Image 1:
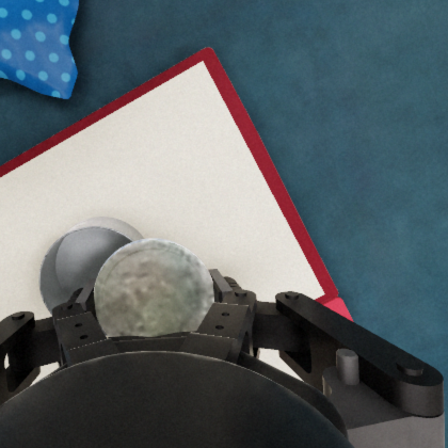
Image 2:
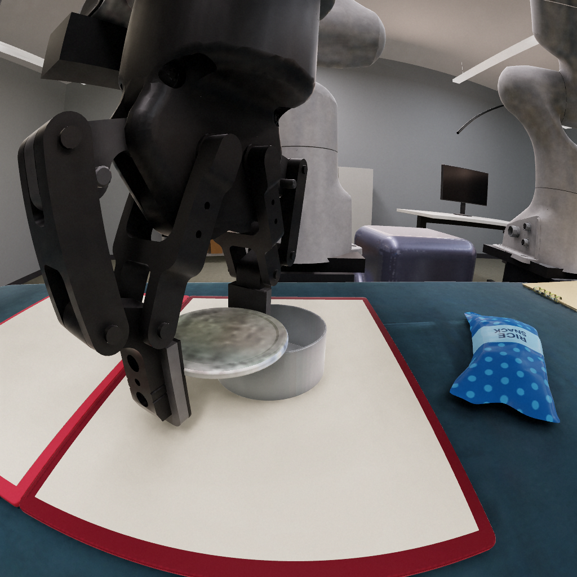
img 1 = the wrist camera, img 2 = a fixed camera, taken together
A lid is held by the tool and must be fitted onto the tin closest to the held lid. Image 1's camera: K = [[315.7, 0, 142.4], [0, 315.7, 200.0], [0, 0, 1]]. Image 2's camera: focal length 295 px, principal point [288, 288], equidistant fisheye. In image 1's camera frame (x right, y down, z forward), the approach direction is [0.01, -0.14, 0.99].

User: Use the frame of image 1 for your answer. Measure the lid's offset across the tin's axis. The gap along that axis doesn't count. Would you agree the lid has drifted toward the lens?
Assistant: No

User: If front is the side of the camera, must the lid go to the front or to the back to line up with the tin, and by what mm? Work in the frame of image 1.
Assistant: To the front, 1 mm.

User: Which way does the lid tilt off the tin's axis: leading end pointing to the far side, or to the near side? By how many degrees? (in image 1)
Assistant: 2 deg to the far side

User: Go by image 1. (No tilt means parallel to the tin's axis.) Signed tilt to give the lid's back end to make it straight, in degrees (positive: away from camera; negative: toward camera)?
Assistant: +2°

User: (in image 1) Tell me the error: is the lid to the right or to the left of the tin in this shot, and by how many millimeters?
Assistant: To the right, 29 millimeters

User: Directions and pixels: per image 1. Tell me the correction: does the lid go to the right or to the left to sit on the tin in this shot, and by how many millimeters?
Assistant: To the left, 29 millimeters

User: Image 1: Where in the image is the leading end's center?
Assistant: [154, 296]

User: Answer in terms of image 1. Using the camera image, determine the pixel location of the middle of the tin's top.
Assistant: [96, 282]

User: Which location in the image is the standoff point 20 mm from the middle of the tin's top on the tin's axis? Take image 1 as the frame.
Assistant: [88, 301]

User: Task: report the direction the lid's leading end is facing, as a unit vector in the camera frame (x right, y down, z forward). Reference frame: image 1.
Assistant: [0.02, -0.11, 0.99]

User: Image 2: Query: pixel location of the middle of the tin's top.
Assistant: [268, 324]

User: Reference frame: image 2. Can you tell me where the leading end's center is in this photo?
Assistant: [220, 339]

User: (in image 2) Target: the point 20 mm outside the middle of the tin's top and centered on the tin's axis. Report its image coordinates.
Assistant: [267, 285]

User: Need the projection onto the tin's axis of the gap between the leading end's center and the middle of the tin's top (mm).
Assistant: 3

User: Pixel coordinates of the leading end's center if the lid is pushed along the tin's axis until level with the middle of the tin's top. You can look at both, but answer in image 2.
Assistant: [220, 344]

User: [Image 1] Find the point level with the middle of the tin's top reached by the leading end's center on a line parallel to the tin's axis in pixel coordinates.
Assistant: [153, 294]

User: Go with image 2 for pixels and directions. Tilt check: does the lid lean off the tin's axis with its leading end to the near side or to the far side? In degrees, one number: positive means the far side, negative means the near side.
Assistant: +1
